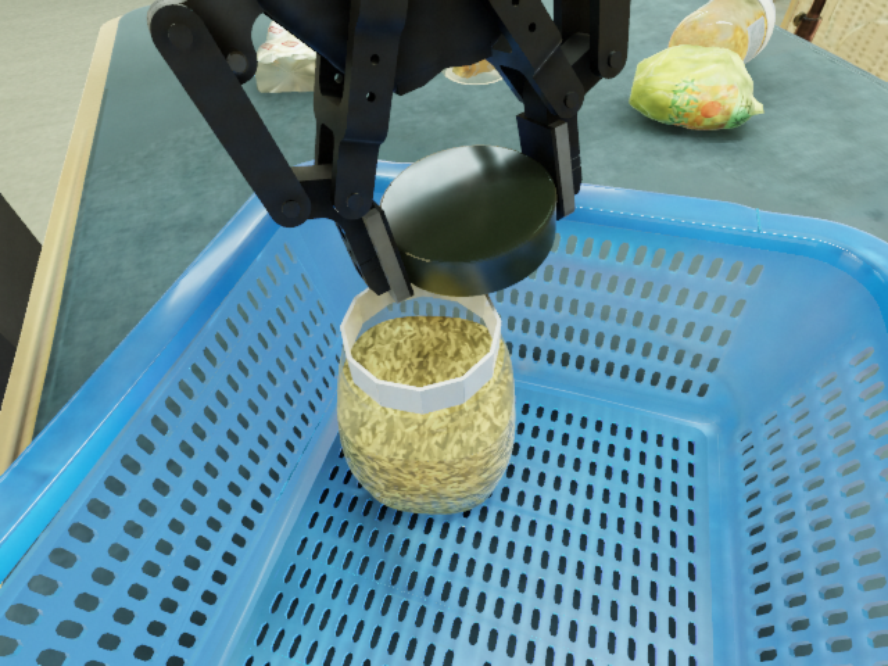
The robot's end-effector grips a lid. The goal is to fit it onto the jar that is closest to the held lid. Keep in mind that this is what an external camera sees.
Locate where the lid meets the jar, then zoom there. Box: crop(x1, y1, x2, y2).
crop(260, 80, 680, 500)
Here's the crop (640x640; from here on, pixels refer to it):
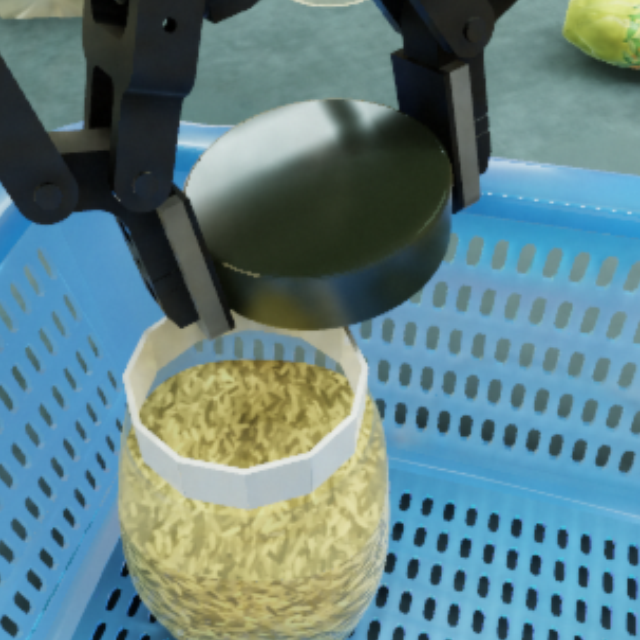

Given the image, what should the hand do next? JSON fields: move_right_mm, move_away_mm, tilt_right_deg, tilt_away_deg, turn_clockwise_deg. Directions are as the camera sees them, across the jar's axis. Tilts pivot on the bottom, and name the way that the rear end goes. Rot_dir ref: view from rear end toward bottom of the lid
{"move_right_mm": -19.8, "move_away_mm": -34.9, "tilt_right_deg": 7, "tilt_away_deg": 3, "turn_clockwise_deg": 0}

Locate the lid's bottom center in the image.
(321, 234)

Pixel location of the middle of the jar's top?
(245, 371)

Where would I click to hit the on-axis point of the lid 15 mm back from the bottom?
(314, 188)

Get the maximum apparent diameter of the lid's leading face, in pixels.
256 px

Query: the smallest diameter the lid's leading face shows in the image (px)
177 px

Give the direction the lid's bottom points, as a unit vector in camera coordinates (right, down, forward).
[0.15, 0.59, 0.79]

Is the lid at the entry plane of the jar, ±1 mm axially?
no

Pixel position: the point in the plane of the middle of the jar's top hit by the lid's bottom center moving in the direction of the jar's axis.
(320, 268)
